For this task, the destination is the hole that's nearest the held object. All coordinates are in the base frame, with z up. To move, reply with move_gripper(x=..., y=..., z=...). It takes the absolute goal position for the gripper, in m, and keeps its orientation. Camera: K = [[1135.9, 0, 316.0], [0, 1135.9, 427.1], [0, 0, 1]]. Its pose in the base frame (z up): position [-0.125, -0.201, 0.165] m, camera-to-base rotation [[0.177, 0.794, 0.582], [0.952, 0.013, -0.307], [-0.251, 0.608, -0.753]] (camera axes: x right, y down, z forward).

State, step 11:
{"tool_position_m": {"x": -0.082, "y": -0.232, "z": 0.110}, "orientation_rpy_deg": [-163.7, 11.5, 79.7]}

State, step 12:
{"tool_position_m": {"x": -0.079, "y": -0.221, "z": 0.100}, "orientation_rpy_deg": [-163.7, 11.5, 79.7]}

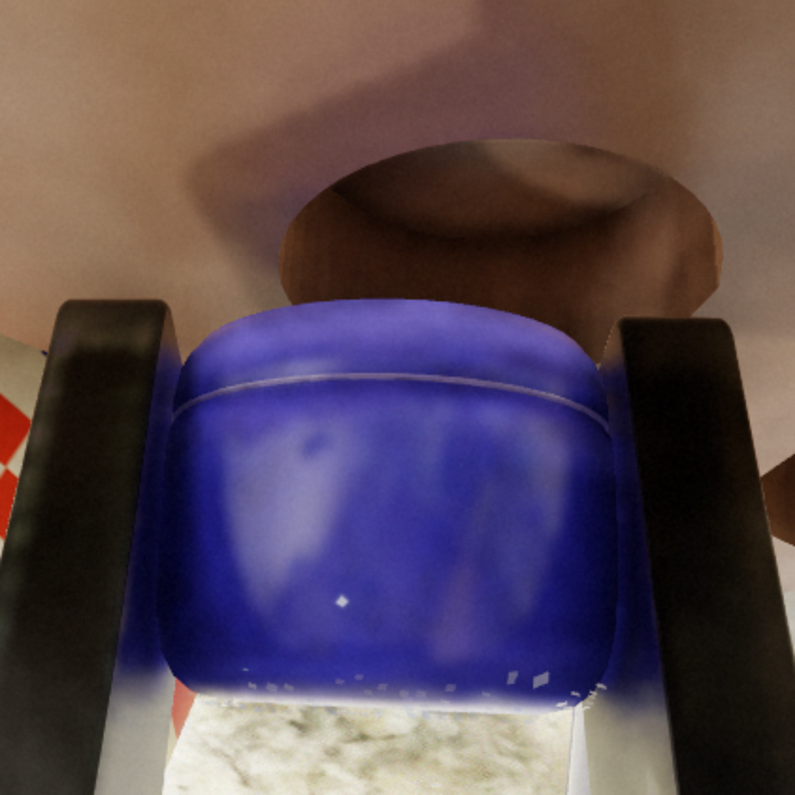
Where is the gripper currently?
{"x": -0.079, "y": -0.221, "z": 0.100}

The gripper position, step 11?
{"x": -0.082, "y": -0.232, "z": 0.110}
